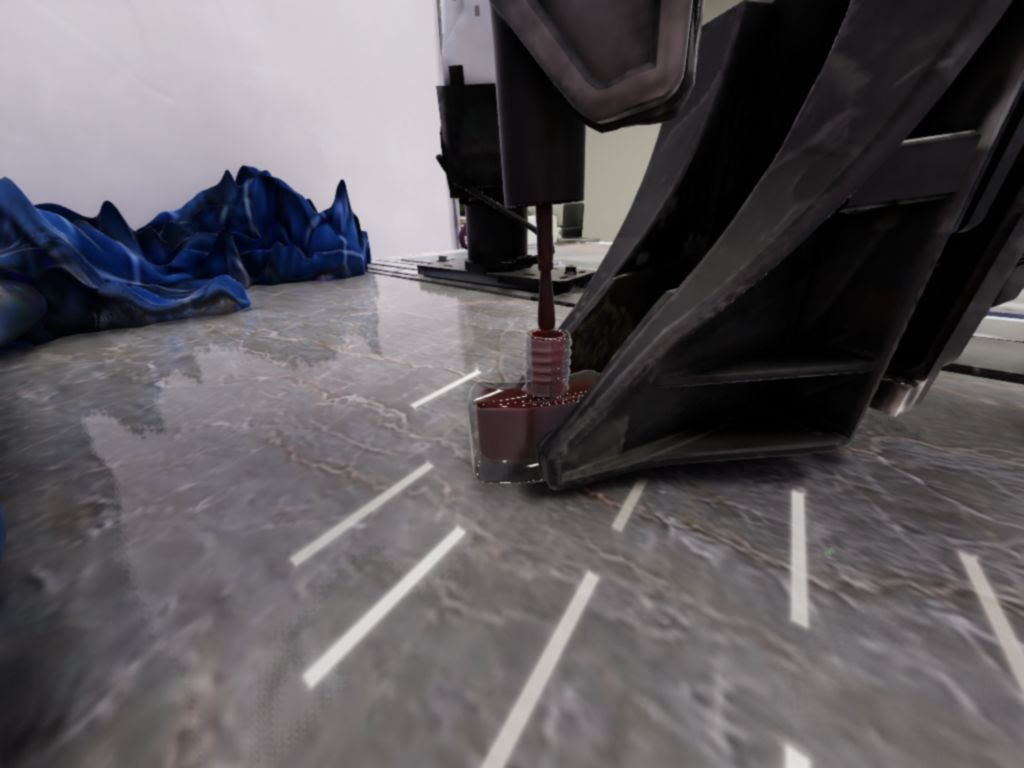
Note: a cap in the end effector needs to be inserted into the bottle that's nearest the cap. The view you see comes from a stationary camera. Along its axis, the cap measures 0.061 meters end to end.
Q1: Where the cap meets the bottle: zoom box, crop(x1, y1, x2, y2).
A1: crop(420, 170, 670, 420)
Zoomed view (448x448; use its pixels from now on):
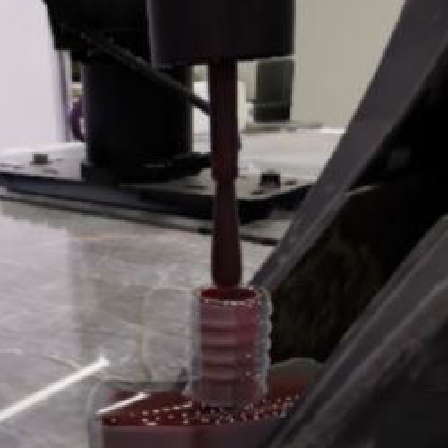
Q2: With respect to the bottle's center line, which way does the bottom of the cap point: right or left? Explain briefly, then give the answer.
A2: Bottom at (227, 286)
30 mm back along its center line: (219, 5)
If it were straight, that would be at (237, 3)
The difference has a component of 18.2 px left
At about 9.8 px/mm, that's 18.2 / 9.8 = 1.9 mm
Its tail end leans asin(1.9 / 30) = 4° that way, so its bottom points right
Answer: Right
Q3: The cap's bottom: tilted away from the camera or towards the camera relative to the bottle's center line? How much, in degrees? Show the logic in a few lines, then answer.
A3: If it were straight, the cap would be seen about 72° from end-on
It's seen about 72° from end-on
Its tail end leans 72 - 72 = 0°
Answer: 0°
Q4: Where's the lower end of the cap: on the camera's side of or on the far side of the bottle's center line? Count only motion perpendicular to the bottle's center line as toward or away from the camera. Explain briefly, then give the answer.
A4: Bottom at (227, 286), bottle at (229, 293)
Gap along the axis ≈ 2.6 mm
Pushed straight in, it lands at (226, 305)
Its miss has a component of 11.8 px towards the camera
Scale that way ≈ 2.55 px/mm
Offset = 11.8 / 2.55 = 4.6 mm
Answer: Camera's side
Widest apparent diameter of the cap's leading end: 31 px
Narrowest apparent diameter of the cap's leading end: 10 px
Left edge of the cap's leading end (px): (211, 286)
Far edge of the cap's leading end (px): (227, 281)
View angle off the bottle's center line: 71°
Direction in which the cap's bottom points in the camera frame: [0.07, 0.89, 0.45]
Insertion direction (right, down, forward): [0.01, 0.89, 0.46]
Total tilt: 4°
